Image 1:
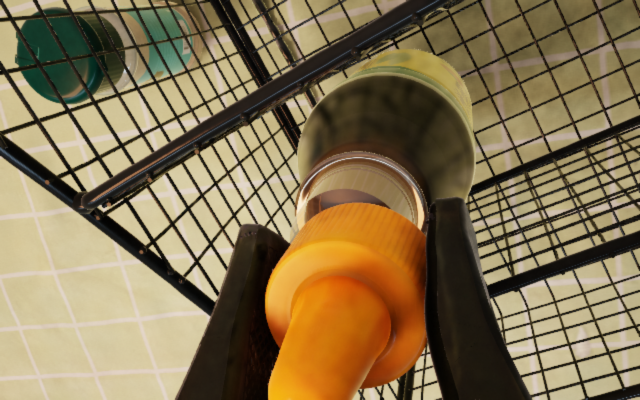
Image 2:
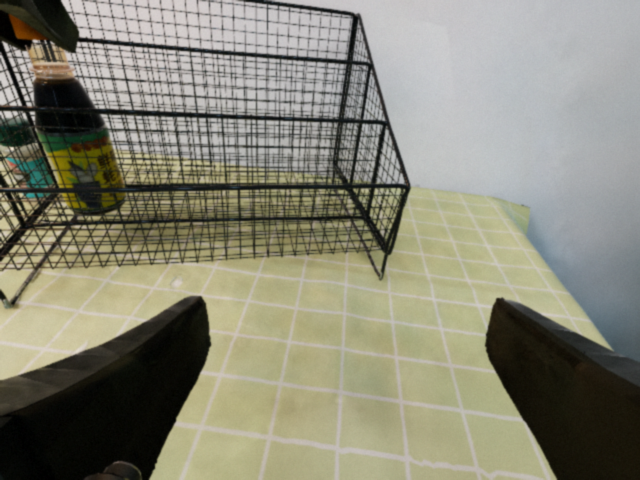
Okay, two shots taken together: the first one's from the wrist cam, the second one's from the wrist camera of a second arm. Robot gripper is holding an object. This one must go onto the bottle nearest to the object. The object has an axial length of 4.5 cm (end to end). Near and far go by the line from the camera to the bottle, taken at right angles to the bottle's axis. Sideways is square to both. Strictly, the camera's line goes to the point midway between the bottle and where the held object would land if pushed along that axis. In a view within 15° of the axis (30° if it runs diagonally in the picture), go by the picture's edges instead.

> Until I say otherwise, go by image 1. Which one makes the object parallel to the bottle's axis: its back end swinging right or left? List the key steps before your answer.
Leading end at (363, 274)
30 mm back along its center line: (325, 355)
If it were straight, that would be at (335, 358)
The difference has a component of 10.0 px left
At about 6.42 px/mm, that's 10.0 / 6.42 = 1.6 mm
Its back end leans asin(1.6 / 30) = 3° that way, so its leading end points right
Answer: right
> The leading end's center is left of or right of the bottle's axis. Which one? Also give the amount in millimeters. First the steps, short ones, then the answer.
Leading end at (363, 274), bottle at (357, 221)
Gap along the axis ≈ 19.9 mm
Pushed straight on, it lands at (376, 237)
Its miss has a component of 22.9 px right
Scale that way ≈ 4.31 px/mm
Offset = 22.9 / 4.31 = 5.3 mm
Answer: 5.3 mm right
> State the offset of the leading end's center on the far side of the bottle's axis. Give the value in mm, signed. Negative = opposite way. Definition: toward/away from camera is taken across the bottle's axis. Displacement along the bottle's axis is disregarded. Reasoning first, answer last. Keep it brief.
Image 1: leading end at (363, 274), bottle at (357, 221)
Image 2: leading end at (41, 38), bottle at (51, 64)
Let g be the gap along the axis, d the offset away from image 1's camera, and s the offset to the right in image 1
s ≈ 5.3 mm
In image 1 it looks 9.3 mm out along the axis: 0.39 g + 0.92 d - 0.04 s = 9.3
In image 2 it looks 18.7 mm out along the axis: 0.99 g - 0.05 d - 0.16 s = 18.7
Solving: g = 19.8 mm, d = 1.9 mm
Answer: 1.9
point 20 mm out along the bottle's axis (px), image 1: (342, 257)
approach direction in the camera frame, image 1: [0.22, -0.32, 0.92]
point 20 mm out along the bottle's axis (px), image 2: (41, 37)
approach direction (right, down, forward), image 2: [-0.10, 0.80, 0.59]
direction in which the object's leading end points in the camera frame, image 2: [-0.05, 0.82, 0.57]
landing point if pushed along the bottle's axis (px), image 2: (51, 66)
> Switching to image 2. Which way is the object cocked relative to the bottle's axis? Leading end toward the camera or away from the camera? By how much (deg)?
3° toward
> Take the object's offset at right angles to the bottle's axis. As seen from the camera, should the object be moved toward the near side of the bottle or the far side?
far
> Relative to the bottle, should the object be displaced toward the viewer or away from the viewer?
Away from the viewer
